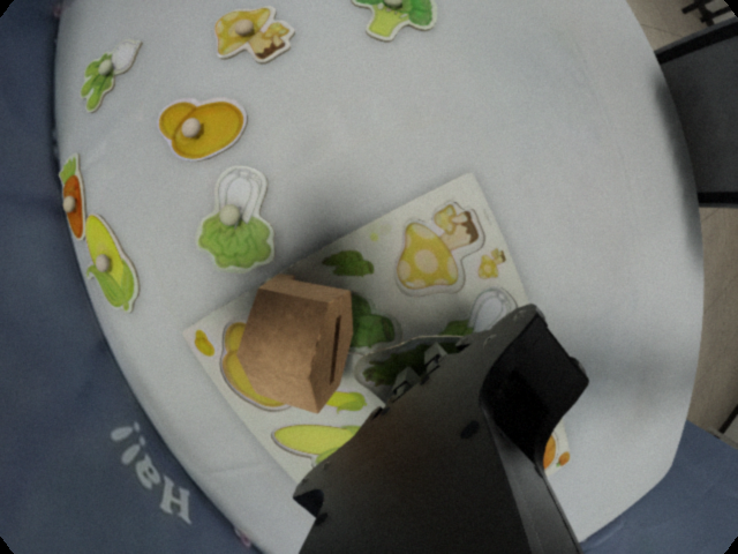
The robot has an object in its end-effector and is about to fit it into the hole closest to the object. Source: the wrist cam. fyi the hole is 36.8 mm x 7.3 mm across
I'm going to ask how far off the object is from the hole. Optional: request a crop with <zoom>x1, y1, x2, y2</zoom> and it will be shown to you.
<zoom>280, 260, 440, 420</zoom>
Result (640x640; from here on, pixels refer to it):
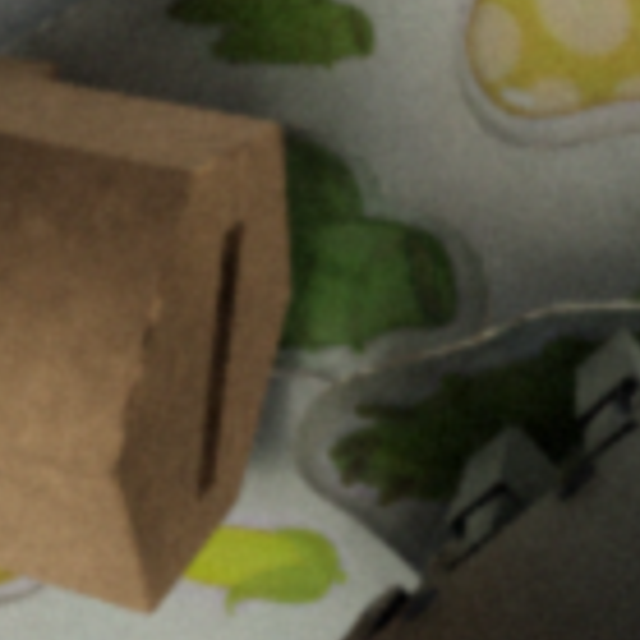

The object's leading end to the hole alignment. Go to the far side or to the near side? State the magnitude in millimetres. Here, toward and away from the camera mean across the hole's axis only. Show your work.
Leading end at (295, 435), hole at (219, 365)
Gap along the axis ≈ 11.7 mm
Pushed straight in, it lands at (205, 414)
Its miss has a component of 2.0 px to the near side
Scale that way ≈ 2.19 px/mm
Offset = 2.0 / 2.19 = 0.9 mm
Answer: 0.9 mm to the far side

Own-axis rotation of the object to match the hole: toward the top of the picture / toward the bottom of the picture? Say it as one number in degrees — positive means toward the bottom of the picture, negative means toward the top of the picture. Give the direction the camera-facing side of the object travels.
+7

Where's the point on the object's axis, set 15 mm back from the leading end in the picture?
(416, 460)

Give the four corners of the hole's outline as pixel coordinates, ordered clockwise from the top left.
(224, 232), (244, 218), (215, 481), (196, 504)

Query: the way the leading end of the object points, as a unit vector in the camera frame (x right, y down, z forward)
[-0.97, -0.14, 0.21]

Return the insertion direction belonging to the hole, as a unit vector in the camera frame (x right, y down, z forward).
[-0.96, -0.16, 0.21]
